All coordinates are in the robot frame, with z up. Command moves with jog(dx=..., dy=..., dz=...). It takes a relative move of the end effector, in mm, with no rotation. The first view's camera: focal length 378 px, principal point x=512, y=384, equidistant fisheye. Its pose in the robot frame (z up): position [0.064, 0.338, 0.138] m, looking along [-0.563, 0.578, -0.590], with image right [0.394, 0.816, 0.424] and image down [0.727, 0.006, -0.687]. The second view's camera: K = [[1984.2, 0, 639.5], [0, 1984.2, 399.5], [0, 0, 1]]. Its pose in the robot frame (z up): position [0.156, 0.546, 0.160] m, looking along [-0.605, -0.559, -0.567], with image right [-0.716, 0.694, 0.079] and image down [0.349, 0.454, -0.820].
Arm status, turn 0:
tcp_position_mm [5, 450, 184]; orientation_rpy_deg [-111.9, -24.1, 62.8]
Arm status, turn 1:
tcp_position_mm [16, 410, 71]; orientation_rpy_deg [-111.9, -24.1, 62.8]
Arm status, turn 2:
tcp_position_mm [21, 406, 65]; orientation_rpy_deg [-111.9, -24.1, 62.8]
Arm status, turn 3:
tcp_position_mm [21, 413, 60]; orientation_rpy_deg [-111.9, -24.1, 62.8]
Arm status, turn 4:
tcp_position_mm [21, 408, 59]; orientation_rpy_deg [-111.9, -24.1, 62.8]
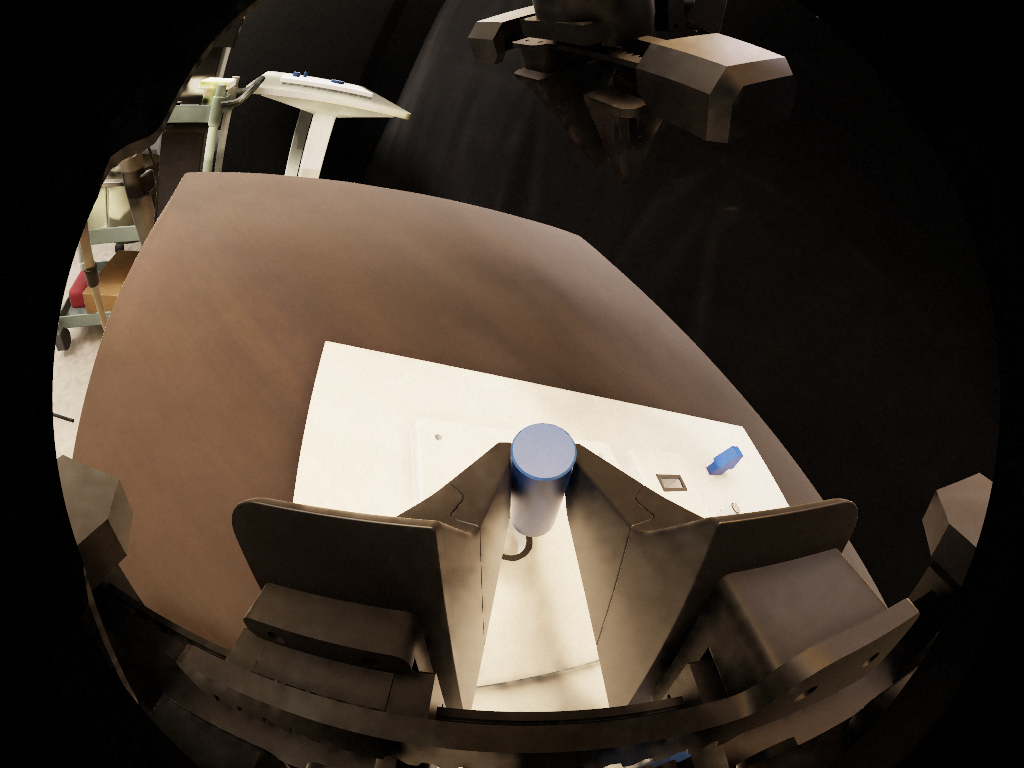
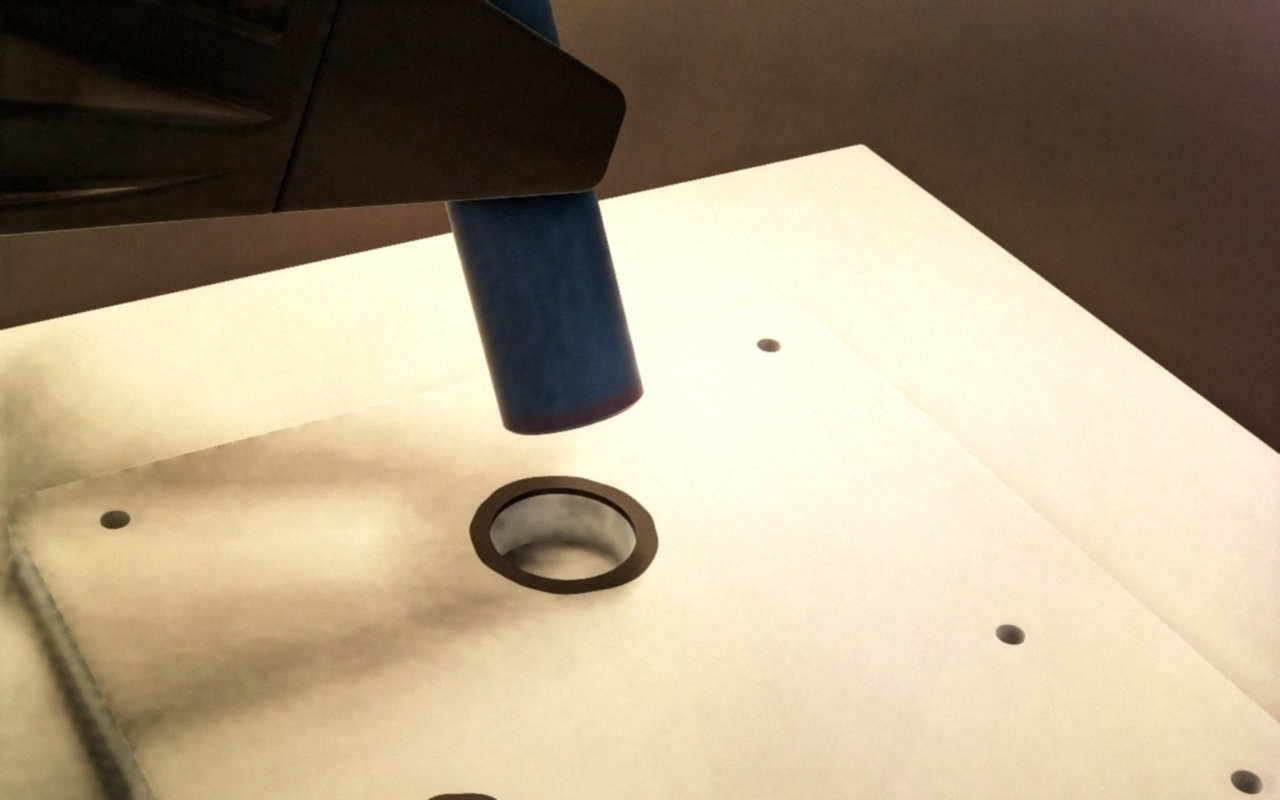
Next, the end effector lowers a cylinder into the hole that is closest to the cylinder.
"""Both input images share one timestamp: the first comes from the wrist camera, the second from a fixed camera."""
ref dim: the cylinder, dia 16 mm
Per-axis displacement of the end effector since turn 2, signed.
[0, 2, -6]
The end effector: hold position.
jog(dx=0, dy=0, dz=0)
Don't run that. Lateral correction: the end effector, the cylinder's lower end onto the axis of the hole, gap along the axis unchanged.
jog(dx=-1, dy=-1, dz=0)
